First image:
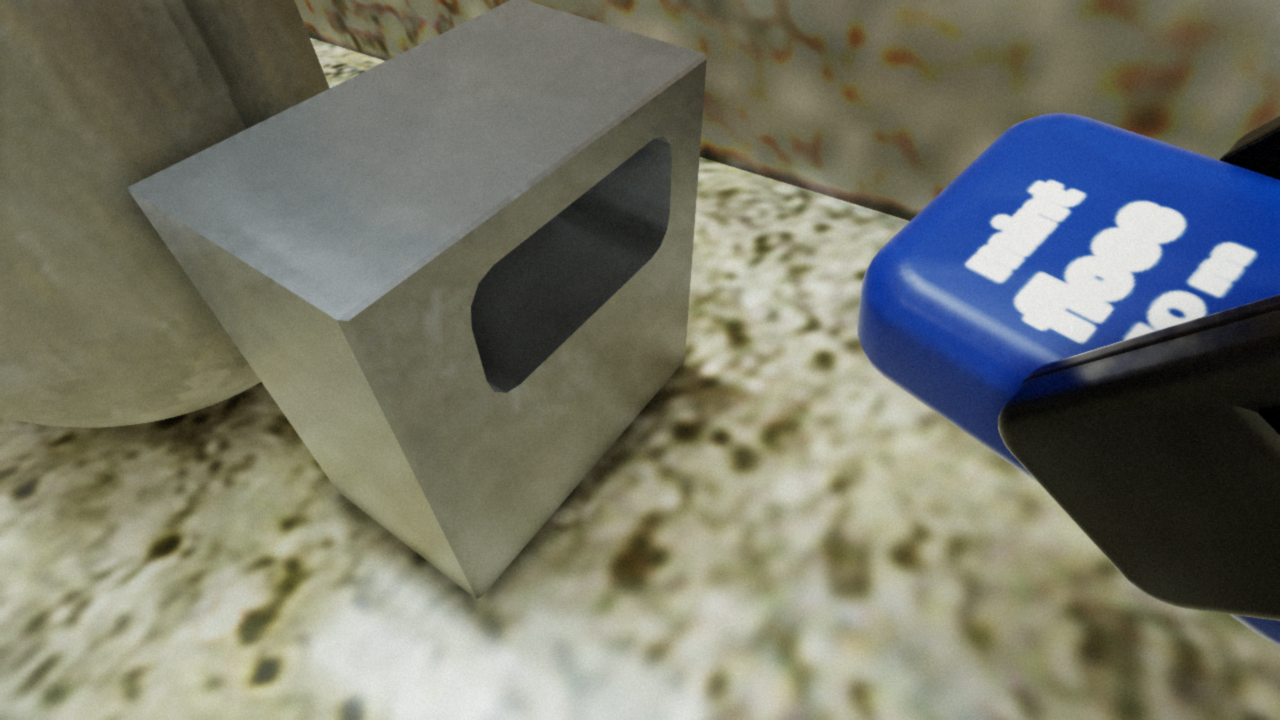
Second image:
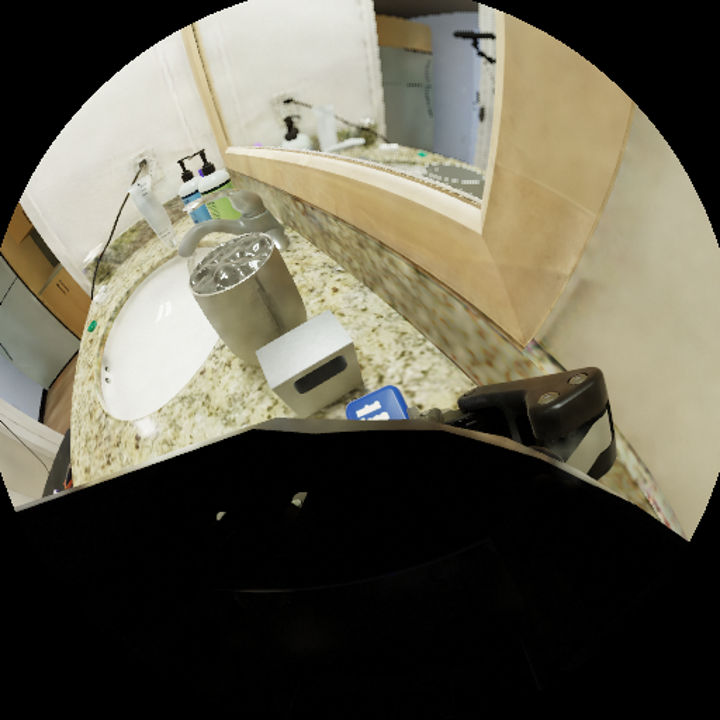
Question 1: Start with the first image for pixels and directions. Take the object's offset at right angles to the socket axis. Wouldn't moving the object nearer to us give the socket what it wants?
Yes
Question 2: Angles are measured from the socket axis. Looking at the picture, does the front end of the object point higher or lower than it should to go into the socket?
higher
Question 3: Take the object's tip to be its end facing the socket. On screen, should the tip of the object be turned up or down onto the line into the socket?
down
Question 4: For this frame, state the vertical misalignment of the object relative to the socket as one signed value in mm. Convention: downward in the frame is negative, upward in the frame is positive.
+20.9 mm
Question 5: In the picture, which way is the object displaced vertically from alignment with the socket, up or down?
Up
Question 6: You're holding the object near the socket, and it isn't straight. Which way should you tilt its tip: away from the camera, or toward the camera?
toward
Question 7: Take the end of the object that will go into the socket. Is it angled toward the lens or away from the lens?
Away from the lens
